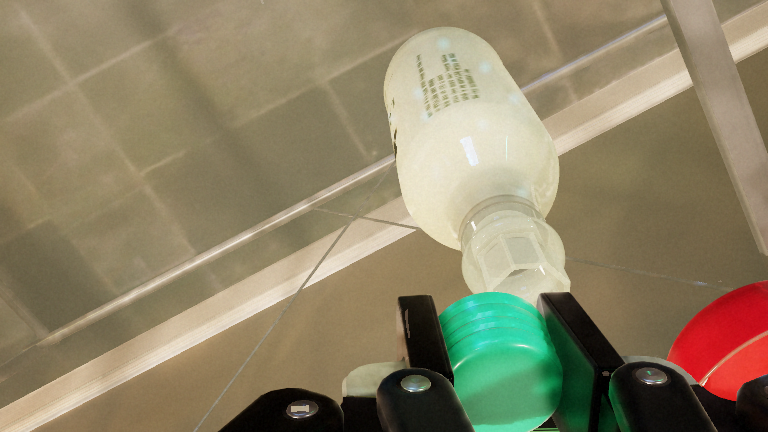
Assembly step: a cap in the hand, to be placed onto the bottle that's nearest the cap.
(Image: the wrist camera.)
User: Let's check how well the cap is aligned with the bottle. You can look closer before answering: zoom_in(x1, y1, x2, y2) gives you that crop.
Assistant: zoom_in(340, 92, 680, 432)
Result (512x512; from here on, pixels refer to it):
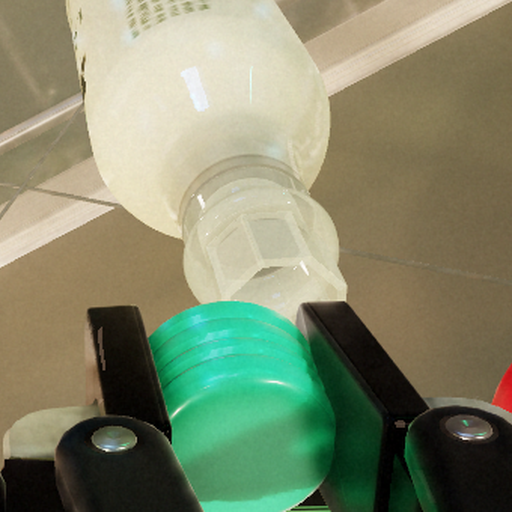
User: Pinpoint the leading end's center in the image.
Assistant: (220, 372)
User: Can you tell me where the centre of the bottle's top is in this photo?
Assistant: (282, 312)
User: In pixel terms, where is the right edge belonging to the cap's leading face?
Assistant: (308, 345)
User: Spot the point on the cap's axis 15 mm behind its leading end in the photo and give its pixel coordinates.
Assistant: (239, 443)
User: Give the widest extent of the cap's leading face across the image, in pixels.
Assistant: 183 px
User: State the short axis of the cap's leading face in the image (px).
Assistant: 143 px
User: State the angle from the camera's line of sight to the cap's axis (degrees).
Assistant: 39 degrees
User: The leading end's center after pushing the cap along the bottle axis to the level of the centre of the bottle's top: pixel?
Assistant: (206, 322)
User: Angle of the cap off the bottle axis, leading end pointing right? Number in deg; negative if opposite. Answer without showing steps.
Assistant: 1
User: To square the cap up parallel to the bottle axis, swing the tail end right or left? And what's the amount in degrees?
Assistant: right, 1 degree
